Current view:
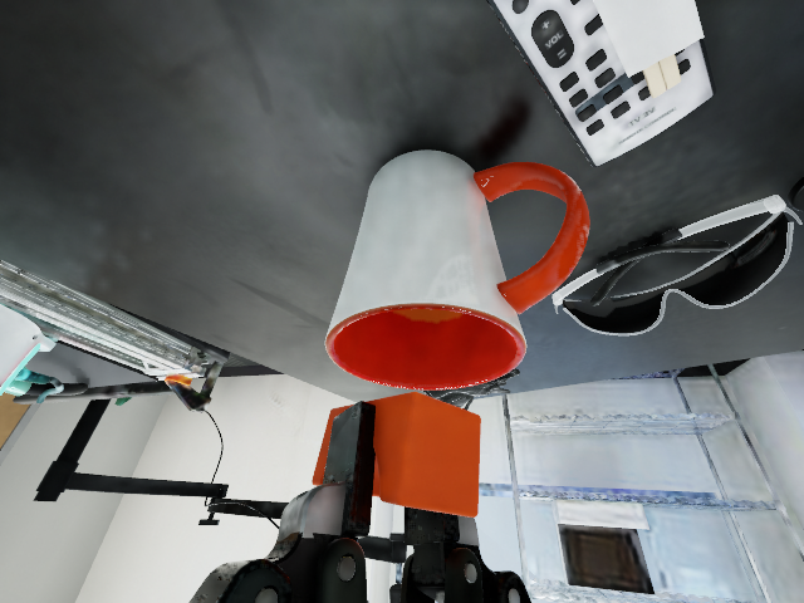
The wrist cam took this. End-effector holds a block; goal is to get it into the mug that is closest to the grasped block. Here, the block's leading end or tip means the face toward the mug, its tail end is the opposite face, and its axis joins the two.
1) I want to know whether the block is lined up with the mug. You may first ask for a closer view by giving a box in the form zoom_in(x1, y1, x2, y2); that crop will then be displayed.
zoom_in(100, 150, 520, 570)
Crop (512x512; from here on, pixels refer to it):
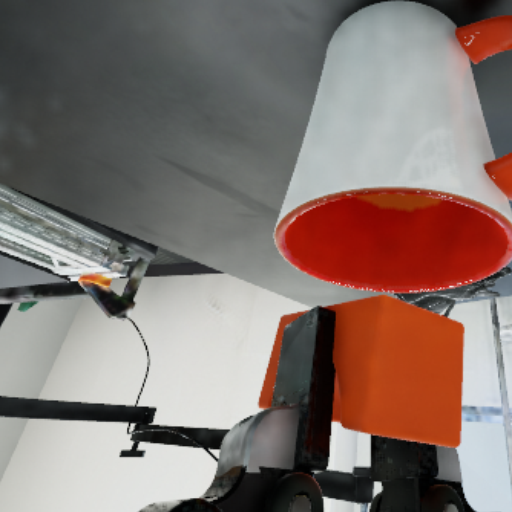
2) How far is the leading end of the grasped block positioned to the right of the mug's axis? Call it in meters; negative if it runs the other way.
-0.0106
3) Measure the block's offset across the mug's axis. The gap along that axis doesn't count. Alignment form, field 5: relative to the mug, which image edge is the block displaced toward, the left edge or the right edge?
Left edge
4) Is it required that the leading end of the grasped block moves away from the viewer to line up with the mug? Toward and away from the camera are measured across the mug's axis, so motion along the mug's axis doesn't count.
Yes
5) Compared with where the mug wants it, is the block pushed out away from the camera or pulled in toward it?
Pulled in
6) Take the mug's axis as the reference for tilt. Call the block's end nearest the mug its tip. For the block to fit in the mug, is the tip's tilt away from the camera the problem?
No
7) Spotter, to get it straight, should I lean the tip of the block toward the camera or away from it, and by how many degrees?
Away from the camera, 3°
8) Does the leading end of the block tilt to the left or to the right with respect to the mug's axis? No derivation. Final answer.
Right
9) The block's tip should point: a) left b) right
a
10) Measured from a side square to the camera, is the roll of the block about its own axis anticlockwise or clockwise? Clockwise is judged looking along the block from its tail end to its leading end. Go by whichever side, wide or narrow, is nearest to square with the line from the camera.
Clockwise
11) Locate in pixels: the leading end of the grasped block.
[361, 318]
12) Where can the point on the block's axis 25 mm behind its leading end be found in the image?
[347, 406]
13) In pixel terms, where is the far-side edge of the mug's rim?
[390, 291]
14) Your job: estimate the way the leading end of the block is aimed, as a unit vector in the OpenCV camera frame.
[0.16, -0.85, 0.51]
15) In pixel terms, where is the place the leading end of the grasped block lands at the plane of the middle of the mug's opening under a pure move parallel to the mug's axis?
[365, 241]
